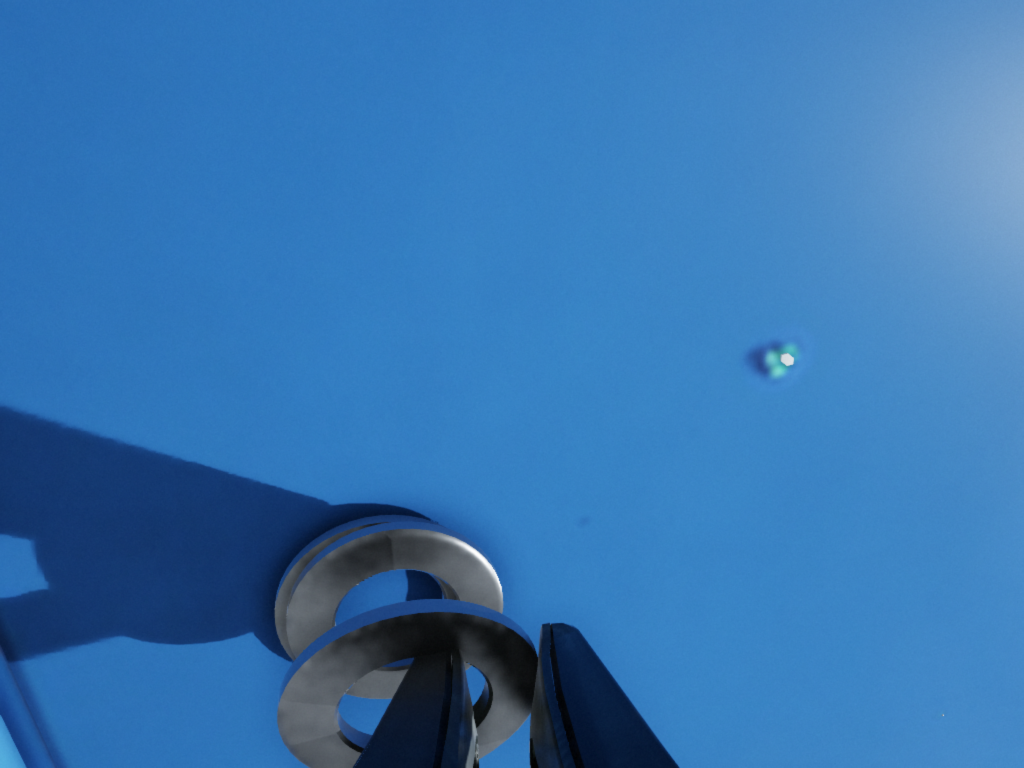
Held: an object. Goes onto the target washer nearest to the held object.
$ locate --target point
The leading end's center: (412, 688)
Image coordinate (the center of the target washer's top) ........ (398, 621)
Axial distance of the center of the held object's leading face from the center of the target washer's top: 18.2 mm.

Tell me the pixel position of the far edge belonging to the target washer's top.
(409, 700)
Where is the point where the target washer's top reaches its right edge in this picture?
(505, 601)
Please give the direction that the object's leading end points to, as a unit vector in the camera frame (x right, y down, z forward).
[-0.22, -0.54, 0.81]
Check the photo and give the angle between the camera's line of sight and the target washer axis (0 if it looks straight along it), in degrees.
42°
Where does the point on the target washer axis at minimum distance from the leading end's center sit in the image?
(412, 726)
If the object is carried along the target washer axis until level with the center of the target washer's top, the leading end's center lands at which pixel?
(397, 587)
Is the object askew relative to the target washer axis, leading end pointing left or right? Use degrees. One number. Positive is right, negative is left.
0
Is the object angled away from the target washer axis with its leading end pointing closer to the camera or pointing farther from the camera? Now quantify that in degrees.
closer, 7°
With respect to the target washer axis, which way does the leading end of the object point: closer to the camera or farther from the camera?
closer
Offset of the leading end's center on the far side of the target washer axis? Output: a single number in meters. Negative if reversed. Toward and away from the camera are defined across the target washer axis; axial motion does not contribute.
-0.0059
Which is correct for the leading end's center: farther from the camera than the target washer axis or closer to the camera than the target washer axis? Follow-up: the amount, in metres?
closer, 0.0059 m
